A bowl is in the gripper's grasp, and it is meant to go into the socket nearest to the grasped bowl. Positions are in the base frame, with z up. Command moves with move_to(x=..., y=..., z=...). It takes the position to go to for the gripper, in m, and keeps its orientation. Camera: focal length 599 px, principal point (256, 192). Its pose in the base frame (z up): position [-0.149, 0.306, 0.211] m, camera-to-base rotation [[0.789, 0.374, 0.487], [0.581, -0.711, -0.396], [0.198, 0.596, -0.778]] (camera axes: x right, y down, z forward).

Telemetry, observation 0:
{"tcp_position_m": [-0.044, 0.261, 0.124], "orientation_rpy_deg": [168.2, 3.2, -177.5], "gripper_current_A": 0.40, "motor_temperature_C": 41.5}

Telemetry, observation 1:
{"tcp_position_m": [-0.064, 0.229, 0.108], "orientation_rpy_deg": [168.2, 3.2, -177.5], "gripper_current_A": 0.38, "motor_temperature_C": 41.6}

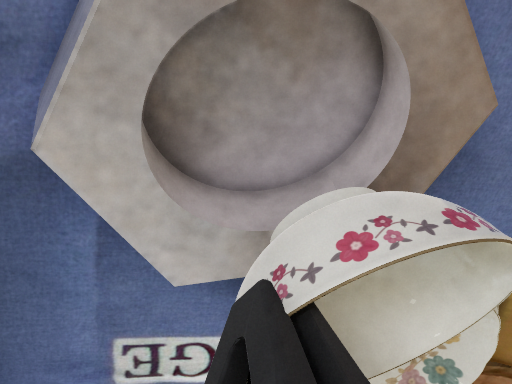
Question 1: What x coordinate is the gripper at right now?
-0.064 m

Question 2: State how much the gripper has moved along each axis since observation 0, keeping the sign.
[-0.020, -0.032, -0.016]

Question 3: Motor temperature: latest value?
41.6 C
